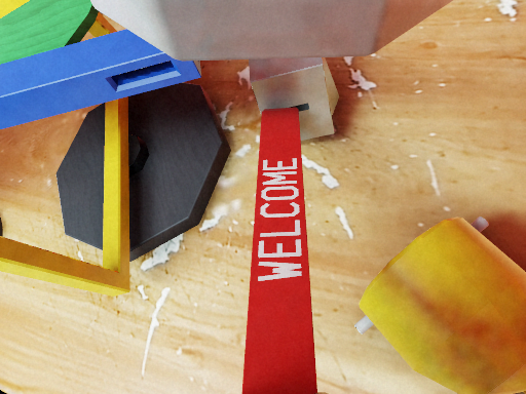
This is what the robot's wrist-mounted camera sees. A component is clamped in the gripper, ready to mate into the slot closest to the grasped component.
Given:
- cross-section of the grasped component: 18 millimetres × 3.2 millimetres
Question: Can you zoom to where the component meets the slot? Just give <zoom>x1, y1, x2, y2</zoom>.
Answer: <zoom>220, 80, 360, 220</zoom>
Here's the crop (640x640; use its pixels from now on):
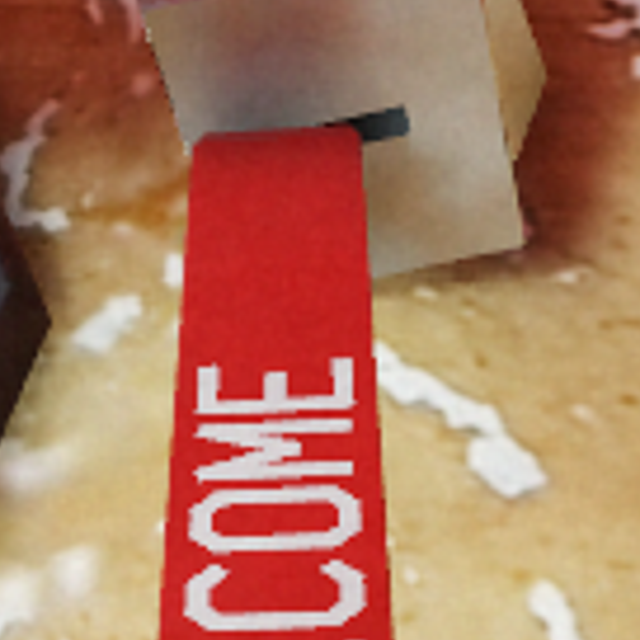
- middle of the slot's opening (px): (323, 138)
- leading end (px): (276, 134)
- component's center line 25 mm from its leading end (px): (276, 256)
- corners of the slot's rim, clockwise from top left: (234, 144), (405, 104), (411, 133), (243, 172)
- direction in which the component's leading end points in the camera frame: [0.03, -0.64, 0.77]

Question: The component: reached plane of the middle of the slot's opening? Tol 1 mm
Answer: yes
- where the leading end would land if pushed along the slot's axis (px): (276, 130)

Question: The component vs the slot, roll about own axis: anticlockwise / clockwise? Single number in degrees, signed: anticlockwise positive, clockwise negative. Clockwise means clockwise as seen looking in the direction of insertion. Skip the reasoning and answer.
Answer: -9

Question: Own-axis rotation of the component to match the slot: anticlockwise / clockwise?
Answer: anticlockwise

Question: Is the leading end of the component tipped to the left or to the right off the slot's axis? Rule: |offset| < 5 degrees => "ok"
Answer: ok

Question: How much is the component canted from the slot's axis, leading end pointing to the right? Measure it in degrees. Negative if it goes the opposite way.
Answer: 3

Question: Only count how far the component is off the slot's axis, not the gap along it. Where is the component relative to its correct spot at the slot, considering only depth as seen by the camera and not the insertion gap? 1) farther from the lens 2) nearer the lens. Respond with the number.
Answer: 2

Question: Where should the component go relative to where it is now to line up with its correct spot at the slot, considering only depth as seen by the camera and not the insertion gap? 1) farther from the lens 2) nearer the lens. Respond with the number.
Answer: 1

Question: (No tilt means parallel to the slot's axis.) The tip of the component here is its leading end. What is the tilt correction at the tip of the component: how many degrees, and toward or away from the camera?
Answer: 12° toward the camera

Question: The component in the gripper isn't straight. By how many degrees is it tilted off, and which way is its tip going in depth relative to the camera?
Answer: 12°, tip away from the camera
